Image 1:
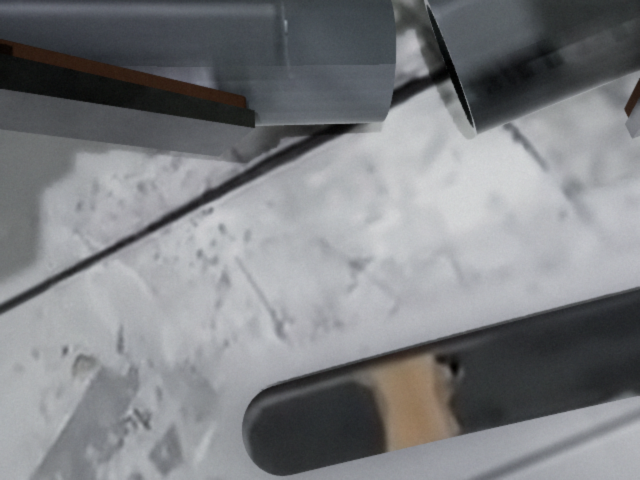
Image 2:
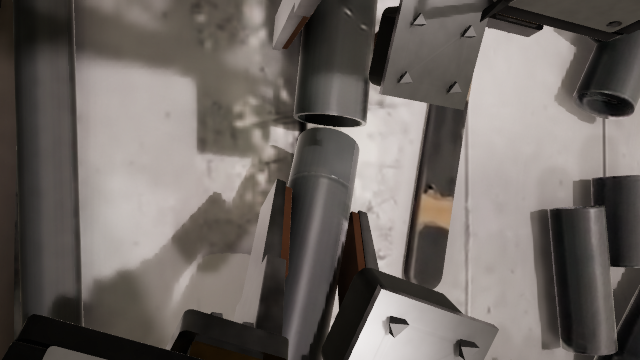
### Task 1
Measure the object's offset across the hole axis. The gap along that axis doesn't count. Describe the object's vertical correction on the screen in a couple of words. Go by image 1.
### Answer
Move it down

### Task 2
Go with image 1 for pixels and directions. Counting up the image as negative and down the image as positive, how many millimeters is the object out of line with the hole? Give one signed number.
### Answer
-7.4 mm

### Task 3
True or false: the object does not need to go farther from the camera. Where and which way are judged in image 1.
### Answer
False

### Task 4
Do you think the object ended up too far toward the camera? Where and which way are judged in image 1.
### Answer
Yes

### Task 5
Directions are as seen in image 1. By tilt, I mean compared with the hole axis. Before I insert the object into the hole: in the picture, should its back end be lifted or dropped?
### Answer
Dropped

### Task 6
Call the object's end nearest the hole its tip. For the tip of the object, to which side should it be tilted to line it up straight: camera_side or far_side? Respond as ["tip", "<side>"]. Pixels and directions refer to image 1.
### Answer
["tip", "camera_side"]

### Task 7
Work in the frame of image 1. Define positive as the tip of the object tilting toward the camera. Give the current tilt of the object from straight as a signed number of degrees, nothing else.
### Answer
-15
